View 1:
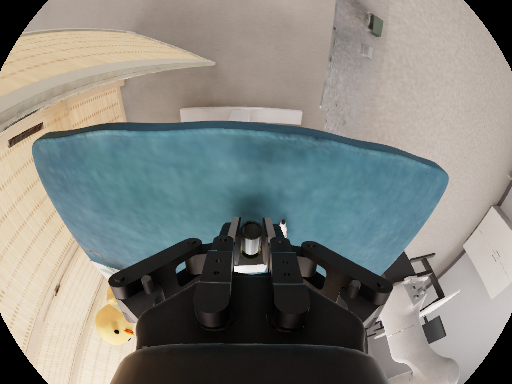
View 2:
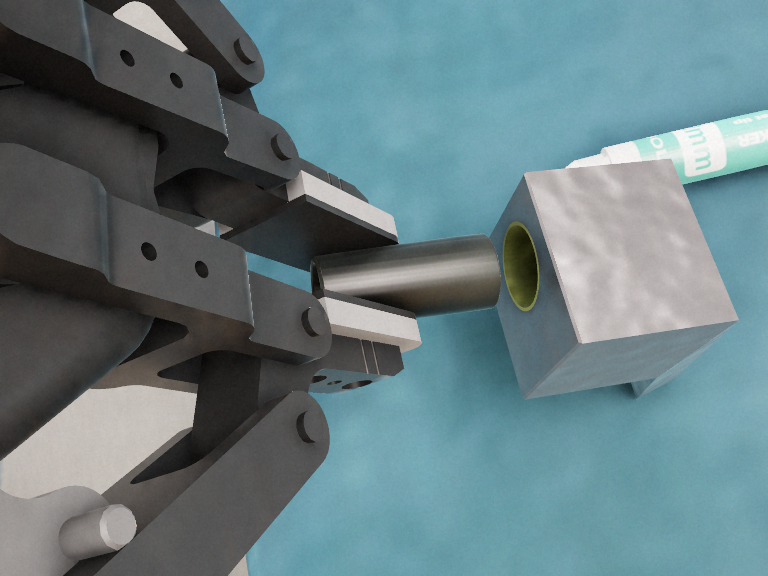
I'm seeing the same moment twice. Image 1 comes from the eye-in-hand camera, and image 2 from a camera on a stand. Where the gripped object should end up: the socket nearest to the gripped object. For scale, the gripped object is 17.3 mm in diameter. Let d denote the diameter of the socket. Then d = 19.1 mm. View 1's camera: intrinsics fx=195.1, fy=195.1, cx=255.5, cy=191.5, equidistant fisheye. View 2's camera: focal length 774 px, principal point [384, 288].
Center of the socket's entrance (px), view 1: [250, 249]
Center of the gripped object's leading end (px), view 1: [250, 245]
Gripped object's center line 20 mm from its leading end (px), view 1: [251, 238]
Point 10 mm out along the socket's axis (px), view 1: [250, 246]
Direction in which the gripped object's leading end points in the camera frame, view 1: [-0.04, 0.55, 0.83]
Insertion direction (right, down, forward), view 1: [-0.05, 0.56, 0.83]
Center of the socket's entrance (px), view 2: [519, 266]
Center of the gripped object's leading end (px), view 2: [486, 271]
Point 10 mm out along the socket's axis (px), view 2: [478, 271]
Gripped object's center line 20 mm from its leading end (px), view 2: [402, 282]
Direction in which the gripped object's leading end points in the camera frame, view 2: [0.97, -0.13, 0.23]
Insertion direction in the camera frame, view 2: [0.97, -0.12, 0.22]
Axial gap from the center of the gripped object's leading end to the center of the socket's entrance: 8 mm
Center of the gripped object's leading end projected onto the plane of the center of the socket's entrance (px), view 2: [518, 267]
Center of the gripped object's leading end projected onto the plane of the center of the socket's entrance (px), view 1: [250, 248]
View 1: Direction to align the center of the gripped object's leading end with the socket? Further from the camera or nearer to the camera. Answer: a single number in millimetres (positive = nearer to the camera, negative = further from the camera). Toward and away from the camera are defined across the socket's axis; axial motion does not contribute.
1
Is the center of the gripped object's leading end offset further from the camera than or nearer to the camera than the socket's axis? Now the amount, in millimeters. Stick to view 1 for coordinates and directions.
1 mm further
